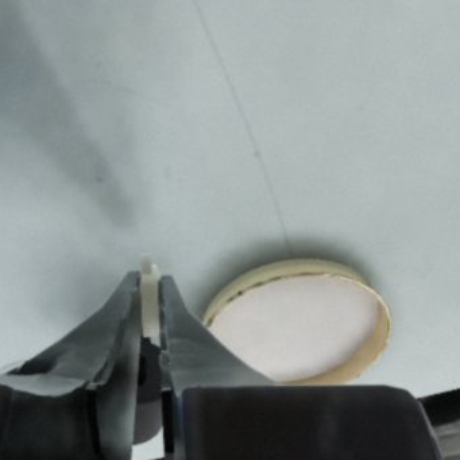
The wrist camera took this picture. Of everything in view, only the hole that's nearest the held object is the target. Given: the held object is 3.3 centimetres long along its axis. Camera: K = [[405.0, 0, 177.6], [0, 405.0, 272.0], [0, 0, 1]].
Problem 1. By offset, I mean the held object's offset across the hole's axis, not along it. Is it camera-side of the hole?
No.
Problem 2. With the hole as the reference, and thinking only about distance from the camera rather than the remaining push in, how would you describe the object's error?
Further from the camera than the target
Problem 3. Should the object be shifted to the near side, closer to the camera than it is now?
Yes
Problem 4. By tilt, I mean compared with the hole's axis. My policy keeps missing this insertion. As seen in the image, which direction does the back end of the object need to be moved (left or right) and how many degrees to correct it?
Right, 9.3 degrees
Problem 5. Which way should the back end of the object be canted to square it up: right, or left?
It should be canted right.
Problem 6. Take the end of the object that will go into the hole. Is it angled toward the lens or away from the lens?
Toward the lens
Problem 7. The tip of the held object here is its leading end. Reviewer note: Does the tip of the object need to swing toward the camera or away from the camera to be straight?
The tip needs to swing 8.0° away from the camera.
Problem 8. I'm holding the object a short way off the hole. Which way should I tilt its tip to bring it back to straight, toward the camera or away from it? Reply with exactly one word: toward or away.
away
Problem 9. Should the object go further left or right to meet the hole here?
left
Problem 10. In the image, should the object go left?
Yes
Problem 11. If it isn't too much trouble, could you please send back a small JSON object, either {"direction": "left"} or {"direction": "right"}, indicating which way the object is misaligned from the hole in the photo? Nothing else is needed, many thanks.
{"direction": "right"}
